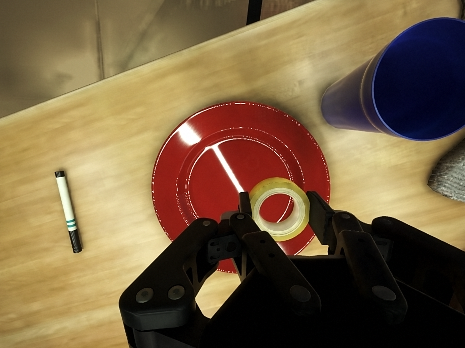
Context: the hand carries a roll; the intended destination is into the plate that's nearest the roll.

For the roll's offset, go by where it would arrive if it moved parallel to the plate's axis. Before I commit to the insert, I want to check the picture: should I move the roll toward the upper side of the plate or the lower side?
Move it toward the lower side in the picture.

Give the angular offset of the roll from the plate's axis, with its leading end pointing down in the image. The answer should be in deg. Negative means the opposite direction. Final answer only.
-1

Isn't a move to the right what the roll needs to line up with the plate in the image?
No

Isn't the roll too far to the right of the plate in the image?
Yes
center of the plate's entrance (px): (239, 193)
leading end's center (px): (275, 205)
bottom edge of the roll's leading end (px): (274, 232)
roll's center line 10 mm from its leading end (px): (277, 210)
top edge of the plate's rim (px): (239, 123)
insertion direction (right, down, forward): [0.05, -0.19, 0.98]
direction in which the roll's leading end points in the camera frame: [0.00, -0.21, 0.98]
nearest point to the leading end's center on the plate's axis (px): (235, 244)
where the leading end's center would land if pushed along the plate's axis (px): (260, 170)
